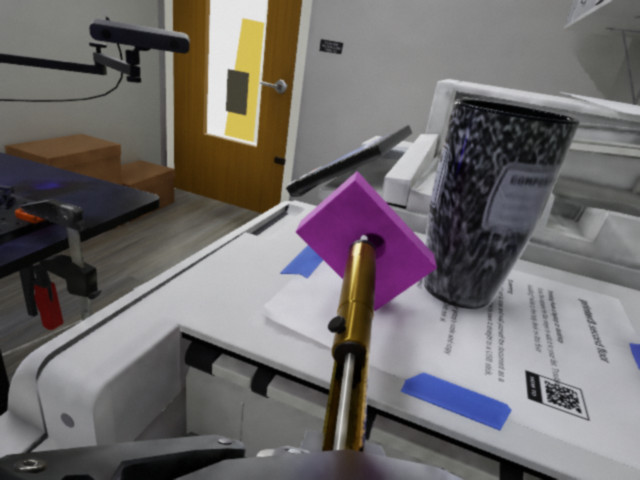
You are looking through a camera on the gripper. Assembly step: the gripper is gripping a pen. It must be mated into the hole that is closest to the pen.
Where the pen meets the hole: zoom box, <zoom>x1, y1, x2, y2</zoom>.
<zoom>320, 190, 420, 290</zoom>
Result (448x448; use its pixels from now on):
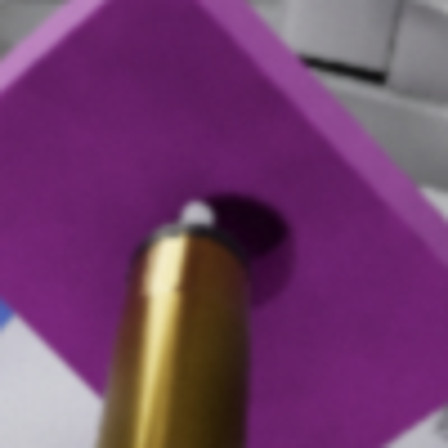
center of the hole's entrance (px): x=230, y=254
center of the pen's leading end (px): x=197, y=216
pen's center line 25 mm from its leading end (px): x=188, y=290
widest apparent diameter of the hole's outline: 132 px
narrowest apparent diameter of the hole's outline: 118 px
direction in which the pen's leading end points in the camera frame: [0.15, -0.45, 0.88]
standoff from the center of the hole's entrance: 0.4 mm
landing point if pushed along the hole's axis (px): x=197, y=215
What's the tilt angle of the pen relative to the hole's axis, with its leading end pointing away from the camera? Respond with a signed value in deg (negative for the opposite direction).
-2.9
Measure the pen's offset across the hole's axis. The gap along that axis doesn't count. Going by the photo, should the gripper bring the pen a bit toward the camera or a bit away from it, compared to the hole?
A bit away from the camera, 6.4 mm.
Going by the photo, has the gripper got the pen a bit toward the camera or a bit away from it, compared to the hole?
A bit toward the camera, 6.4 mm.
